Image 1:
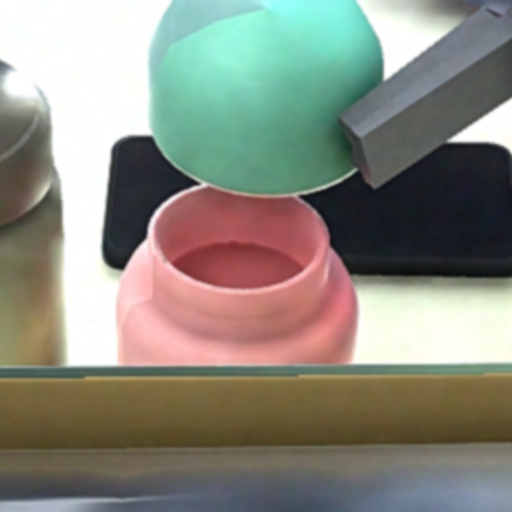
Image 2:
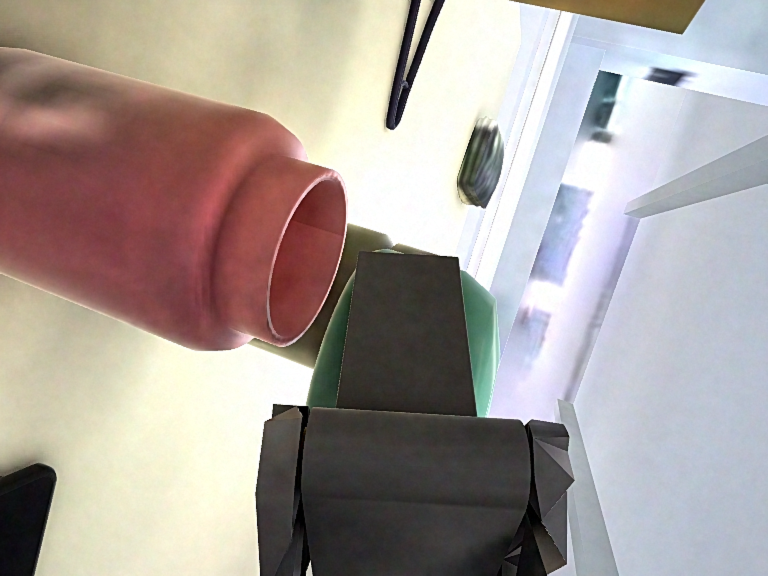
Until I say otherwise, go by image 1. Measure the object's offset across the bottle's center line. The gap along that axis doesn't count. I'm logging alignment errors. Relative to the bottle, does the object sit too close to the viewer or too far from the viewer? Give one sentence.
It sits too far from the viewer.

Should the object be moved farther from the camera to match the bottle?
No

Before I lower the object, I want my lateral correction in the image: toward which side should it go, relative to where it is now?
The left.

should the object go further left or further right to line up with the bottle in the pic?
further left

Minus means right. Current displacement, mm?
-7.3 mm

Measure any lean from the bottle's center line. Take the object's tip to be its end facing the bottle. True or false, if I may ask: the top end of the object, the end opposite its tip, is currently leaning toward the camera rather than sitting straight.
True

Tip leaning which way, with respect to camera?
Away from the camera.
